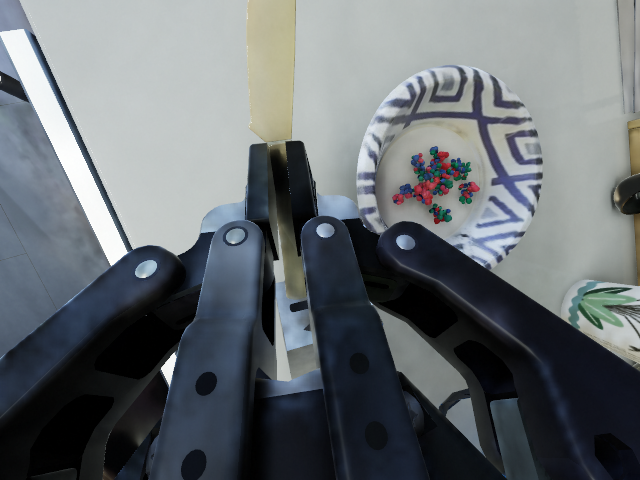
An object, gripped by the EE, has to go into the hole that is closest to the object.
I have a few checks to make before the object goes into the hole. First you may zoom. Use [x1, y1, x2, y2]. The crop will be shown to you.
[250, 240, 350, 340]
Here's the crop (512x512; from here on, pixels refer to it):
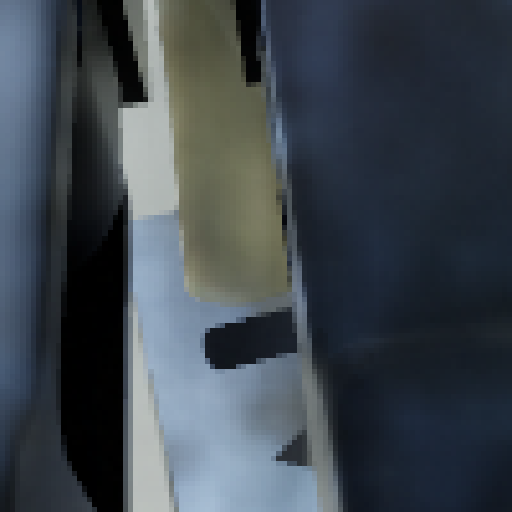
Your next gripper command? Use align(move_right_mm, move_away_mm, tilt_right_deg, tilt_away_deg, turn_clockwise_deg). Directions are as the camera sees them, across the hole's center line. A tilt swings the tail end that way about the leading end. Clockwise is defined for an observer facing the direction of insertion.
align(2.1, 2.8, 1, -9, -11)
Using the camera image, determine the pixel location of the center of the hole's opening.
(265, 336)
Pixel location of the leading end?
(244, 299)
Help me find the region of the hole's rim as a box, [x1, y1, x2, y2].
[202, 304, 327, 370]
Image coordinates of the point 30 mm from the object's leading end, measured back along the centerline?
(224, 76)
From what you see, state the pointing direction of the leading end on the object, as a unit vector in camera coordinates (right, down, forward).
[0.02, 0.84, 0.55]
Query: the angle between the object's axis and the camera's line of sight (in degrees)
44°
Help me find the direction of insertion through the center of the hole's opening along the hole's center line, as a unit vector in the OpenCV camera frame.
[-0.02, 0.74, 0.67]
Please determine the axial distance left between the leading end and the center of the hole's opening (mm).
11.8 mm
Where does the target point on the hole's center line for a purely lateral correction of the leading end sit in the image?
(261, 276)
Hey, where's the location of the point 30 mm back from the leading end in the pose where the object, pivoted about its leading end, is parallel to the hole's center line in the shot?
(230, 111)
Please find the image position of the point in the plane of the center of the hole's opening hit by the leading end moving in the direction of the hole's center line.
(249, 359)
